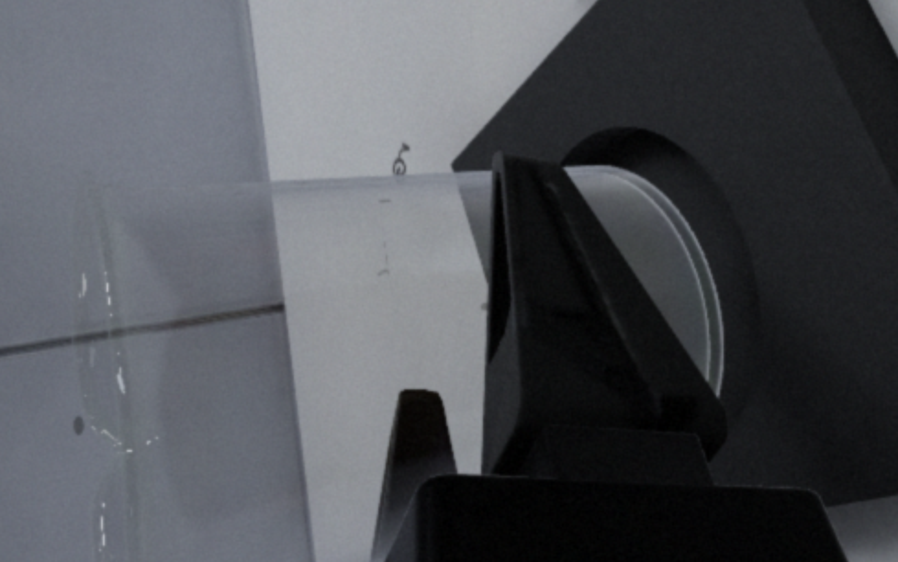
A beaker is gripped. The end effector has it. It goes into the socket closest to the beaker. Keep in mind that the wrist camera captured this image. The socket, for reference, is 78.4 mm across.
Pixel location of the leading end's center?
(617, 316)
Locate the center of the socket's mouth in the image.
(628, 292)
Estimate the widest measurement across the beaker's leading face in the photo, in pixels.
303
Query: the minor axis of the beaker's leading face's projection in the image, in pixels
185
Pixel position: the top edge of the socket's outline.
(591, 134)
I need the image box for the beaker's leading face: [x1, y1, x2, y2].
[536, 169, 728, 468]
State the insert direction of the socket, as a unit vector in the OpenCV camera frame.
[0.79, -0.07, 0.61]
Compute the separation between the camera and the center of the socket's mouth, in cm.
18.7 cm
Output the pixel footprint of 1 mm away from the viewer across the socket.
2.7
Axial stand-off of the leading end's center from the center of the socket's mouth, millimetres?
1.3 mm
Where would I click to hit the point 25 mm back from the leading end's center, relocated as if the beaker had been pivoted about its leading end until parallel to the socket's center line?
(531, 337)
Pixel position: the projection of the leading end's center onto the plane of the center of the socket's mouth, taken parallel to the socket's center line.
(622, 315)
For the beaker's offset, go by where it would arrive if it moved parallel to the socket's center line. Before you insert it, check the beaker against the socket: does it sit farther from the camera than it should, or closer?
Farther
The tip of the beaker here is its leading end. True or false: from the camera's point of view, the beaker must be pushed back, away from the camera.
False
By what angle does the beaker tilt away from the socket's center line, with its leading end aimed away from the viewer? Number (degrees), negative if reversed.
-0.8
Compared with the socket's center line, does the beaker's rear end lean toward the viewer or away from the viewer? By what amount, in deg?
0.8° away
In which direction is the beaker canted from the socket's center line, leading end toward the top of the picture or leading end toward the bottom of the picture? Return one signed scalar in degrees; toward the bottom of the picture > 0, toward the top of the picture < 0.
1.7
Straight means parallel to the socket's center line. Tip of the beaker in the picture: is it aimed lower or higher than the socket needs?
lower
